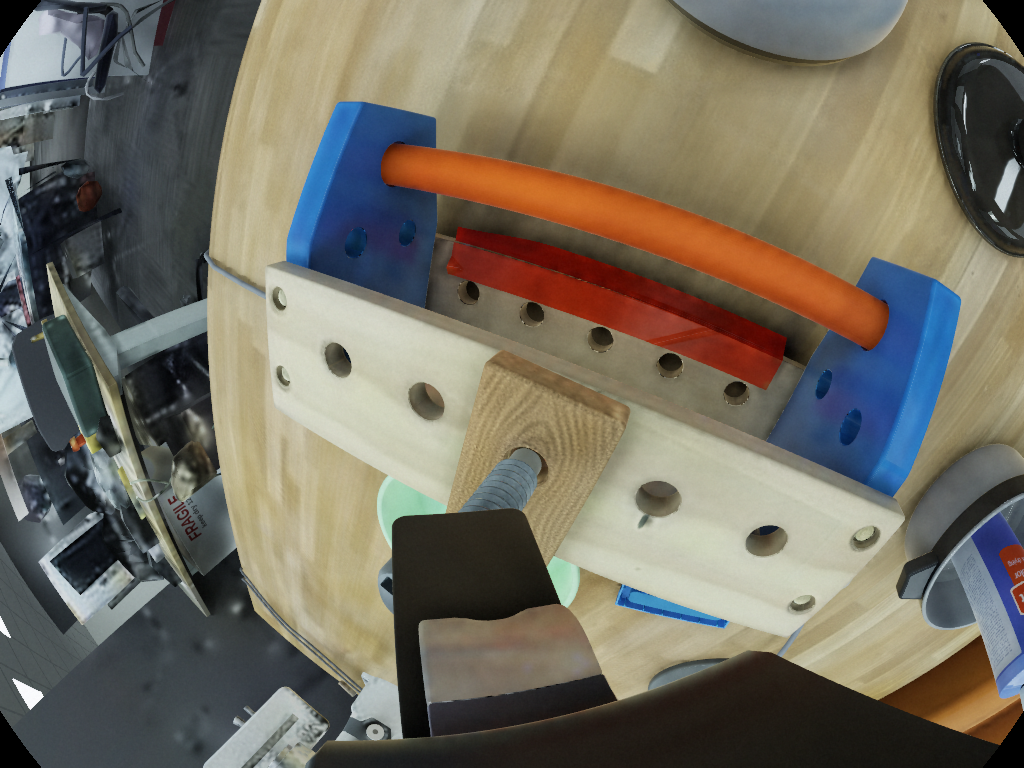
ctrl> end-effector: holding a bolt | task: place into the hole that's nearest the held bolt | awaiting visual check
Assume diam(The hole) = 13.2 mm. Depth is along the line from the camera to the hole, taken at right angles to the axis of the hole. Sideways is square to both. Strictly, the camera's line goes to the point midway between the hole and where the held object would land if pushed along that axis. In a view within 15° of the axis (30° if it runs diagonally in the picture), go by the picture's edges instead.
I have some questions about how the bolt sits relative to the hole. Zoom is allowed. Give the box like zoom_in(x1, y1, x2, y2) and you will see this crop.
zoom_in(430, 320, 610, 500)
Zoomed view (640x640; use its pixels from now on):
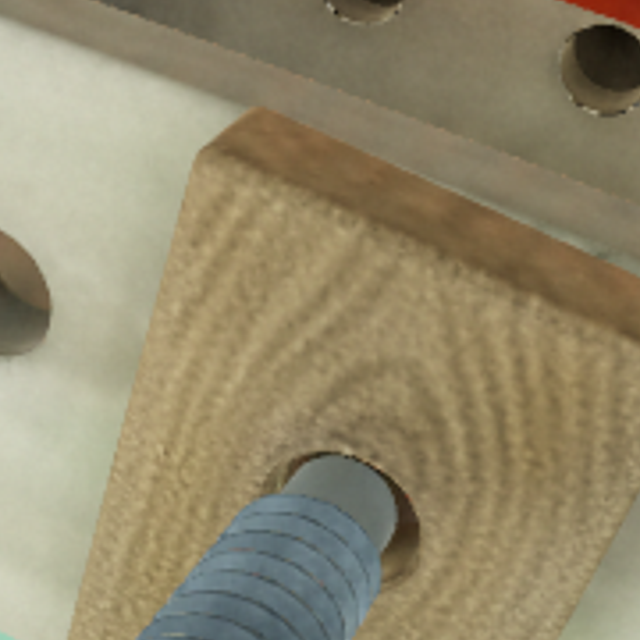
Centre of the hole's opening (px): x=340, y=524
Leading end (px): x=345, y=502
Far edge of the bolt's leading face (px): x=321, y=540
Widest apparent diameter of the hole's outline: 163 px
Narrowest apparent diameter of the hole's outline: 123 px
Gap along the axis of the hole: 7.6 mm
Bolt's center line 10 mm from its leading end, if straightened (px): x=293, y=582
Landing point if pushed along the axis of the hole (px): x=379, y=448
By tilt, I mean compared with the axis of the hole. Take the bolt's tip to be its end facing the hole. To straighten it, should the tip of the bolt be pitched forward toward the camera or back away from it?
The tip should be pitched forward toward the camera.
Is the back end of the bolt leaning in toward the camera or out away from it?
toward
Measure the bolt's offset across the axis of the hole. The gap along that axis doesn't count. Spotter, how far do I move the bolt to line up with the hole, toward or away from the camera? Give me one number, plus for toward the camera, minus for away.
-8.7 mm
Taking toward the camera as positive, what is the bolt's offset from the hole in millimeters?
8.7 mm
